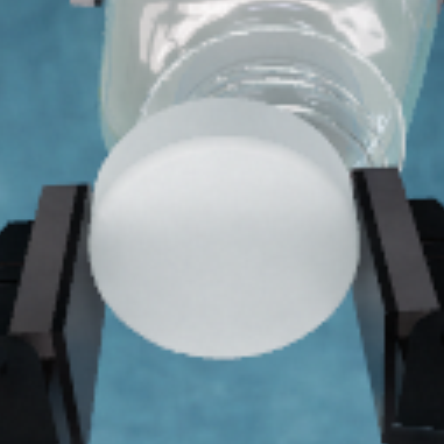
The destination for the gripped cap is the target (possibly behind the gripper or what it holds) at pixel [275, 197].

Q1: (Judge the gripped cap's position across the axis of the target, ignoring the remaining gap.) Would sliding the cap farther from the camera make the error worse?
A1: No

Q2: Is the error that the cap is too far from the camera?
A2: No

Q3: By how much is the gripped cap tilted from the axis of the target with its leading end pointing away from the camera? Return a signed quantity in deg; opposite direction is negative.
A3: 1

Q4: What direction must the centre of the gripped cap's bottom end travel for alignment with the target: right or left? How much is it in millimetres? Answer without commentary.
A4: Right, 7.9 mm

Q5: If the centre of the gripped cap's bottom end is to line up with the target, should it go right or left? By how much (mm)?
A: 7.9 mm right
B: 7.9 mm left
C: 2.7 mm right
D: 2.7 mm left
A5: A
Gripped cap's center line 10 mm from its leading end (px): [225, 251]
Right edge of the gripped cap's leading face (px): [353, 205]
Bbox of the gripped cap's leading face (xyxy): [92, 97, 353, 315]
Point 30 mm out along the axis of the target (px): [286, 321]
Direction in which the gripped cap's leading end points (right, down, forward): [-0.05, -0.57, 0.82]
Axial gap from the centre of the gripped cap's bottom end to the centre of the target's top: 5.0 mm
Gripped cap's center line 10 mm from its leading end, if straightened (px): [225, 252]
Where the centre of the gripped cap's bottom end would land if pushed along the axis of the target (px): [223, 194]
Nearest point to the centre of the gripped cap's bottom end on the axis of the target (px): [276, 215]
